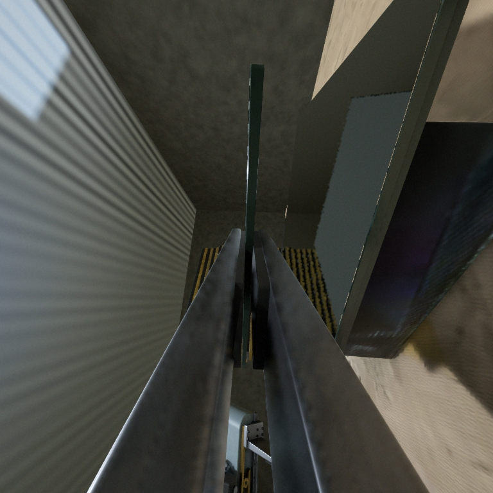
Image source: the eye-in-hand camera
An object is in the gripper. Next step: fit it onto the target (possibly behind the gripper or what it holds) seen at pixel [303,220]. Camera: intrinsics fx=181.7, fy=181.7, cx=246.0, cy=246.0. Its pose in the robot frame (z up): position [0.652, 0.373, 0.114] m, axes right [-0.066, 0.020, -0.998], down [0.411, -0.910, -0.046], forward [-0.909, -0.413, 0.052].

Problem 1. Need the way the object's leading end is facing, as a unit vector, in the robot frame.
[-0.06, -0.01, -1.00]
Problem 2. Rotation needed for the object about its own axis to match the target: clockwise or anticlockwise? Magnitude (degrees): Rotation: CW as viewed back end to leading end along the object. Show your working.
Across its leading end, its midline runs from x=246, y=284 to x=254, y=91
Matched to the target, that would run from x=246, y=296 to x=254, y=97
So it's rolled about 13° clockwise
Answer: Anticlockwise, 13°
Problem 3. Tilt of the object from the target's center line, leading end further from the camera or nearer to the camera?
Further
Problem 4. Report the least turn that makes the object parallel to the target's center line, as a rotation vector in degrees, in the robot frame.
[0, -3, 0]
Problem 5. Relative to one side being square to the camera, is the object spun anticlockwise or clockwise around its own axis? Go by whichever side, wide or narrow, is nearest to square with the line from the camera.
Clockwise
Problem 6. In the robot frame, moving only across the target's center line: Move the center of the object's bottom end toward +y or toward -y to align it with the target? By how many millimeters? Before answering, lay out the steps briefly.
Move toward the bottom of the picture ≈ -0.6 mm, along [0.27, -0.96, 0.00]
Move further from the camera ≈ -10.2 mm, along [-0.96, -0.27, 0.00]
y: -0.6 × -0.96 + -10.2 × -0.27 = 3.3 mm
Answer: +y, 3.3 mm
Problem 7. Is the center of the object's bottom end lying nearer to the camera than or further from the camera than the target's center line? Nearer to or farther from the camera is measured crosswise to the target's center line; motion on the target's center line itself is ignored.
Further
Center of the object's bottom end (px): x=249, y=219
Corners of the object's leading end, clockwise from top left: x=264, y=63, x=245, y=367, x=247, y=241, x=252, y=97
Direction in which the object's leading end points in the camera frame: [1.00, 0.03, 0.01]
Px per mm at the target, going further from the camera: 0.3
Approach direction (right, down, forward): [1.00, 0.05, -0.05]
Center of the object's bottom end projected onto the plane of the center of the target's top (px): x=299, y=221
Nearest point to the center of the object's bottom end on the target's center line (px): x=249, y=218
